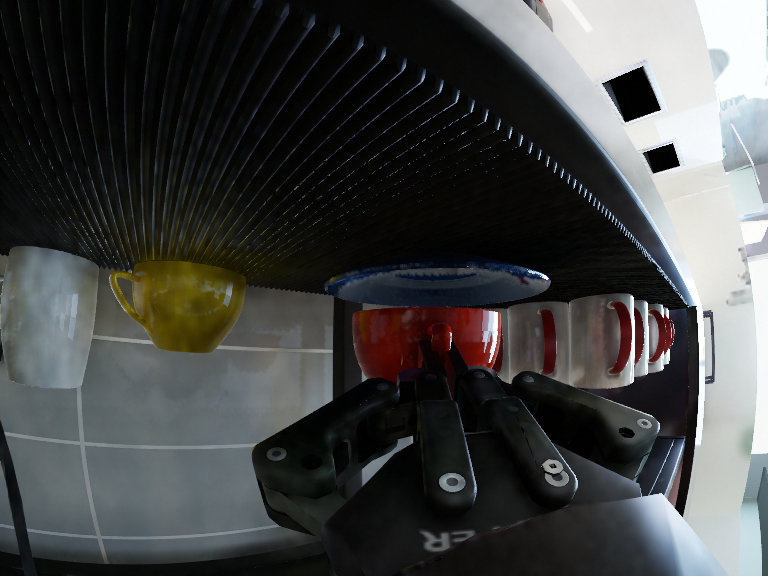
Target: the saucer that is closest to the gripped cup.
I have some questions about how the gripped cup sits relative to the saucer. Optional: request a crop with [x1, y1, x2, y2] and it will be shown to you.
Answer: [210, 100, 620, 510]
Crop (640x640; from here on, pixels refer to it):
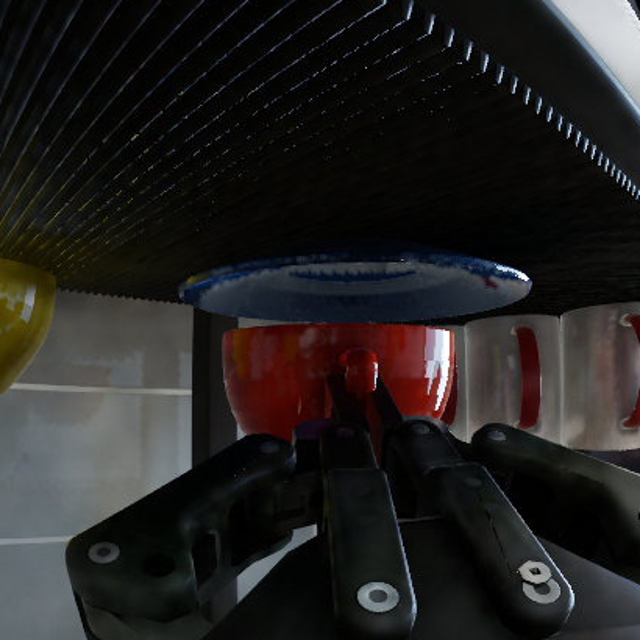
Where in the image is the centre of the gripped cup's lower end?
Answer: x=338, y=335
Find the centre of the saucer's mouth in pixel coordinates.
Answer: x=350, y=299
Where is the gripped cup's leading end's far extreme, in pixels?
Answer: x=339, y=343
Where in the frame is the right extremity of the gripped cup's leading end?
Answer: x=452, y=333
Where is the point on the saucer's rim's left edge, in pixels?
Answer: x=192, y=303
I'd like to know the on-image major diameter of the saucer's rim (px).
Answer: 328
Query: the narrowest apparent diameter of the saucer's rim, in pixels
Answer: 56
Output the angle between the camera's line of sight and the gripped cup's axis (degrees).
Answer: 85
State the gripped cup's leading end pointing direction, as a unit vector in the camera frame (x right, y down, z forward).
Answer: [0.01, -0.99, 0.17]
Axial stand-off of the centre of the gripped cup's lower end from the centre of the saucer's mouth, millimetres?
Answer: 14.5 mm
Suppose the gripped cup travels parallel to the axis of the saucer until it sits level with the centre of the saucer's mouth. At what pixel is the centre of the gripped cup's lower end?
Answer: x=337, y=300
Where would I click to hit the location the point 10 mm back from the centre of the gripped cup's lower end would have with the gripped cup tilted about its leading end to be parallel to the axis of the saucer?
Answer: x=338, y=359
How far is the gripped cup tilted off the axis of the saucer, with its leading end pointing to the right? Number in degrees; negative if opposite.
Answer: 1
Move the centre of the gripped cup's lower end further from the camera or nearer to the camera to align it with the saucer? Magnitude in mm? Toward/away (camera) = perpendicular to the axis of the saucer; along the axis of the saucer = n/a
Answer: Can't tell exactly from this view: somewhere between 13.0 mm nearer and 4.0 mm further. I'd look again from closer, or from another side.
